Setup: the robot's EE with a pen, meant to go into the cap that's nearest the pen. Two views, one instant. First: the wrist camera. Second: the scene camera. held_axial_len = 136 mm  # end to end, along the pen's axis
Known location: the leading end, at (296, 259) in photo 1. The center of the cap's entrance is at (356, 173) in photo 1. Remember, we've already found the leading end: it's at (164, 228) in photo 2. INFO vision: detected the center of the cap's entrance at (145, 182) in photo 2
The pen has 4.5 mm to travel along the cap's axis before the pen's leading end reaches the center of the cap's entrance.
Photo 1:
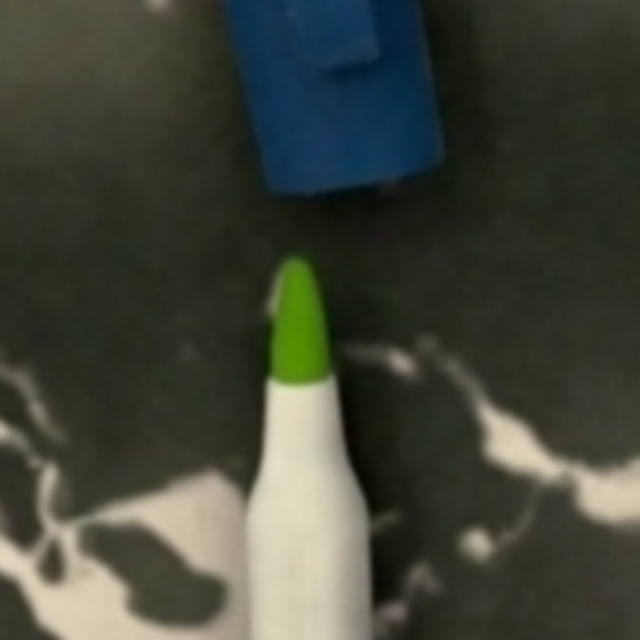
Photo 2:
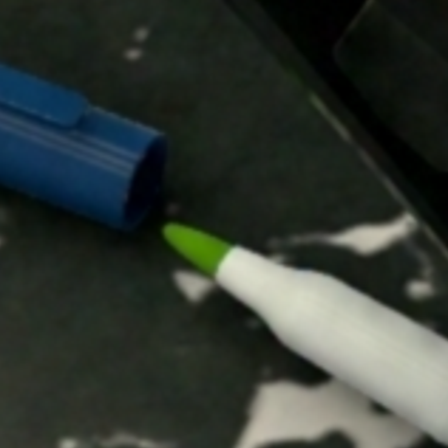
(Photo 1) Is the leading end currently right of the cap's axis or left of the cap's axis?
Left

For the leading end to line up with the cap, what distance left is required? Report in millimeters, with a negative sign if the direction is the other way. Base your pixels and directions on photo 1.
-5

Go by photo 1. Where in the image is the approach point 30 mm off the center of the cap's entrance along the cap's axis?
(438, 605)

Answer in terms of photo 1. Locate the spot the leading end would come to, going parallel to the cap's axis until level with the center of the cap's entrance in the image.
(282, 189)

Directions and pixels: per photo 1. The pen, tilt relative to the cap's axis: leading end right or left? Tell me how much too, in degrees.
Right, 10 deg

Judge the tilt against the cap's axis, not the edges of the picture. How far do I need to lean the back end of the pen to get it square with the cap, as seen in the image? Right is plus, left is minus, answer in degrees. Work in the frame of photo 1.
10°

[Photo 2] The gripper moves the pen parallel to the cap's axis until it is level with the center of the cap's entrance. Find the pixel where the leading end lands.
(124, 212)

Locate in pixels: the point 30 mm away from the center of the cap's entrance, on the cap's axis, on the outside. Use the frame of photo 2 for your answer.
(422, 288)

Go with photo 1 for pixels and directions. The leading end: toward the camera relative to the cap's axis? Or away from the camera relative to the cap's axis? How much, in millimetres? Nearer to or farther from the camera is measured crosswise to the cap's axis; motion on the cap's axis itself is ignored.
Toward, 1 mm

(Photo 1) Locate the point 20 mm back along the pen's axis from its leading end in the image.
(308, 555)

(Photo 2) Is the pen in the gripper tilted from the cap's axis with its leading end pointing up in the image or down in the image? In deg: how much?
Up, 8 deg
